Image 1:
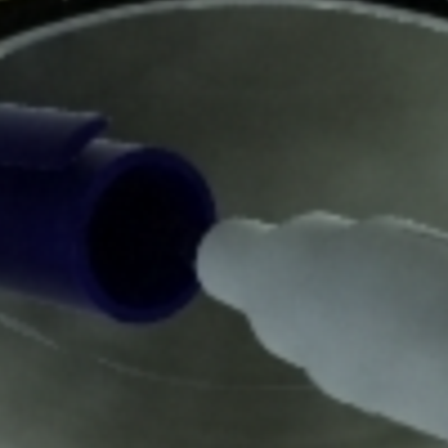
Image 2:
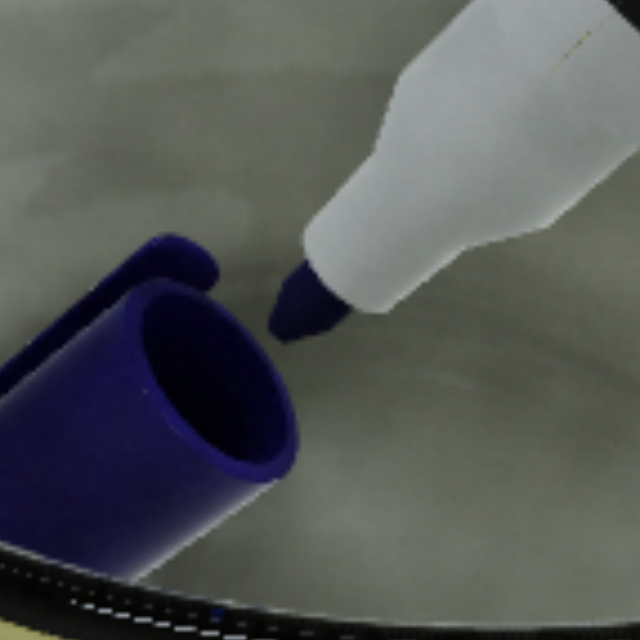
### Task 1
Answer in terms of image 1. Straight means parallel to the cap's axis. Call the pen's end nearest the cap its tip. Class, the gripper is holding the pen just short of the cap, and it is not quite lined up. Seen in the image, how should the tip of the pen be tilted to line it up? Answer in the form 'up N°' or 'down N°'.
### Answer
down 5.0°
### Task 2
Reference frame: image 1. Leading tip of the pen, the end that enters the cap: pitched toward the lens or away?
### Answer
Away
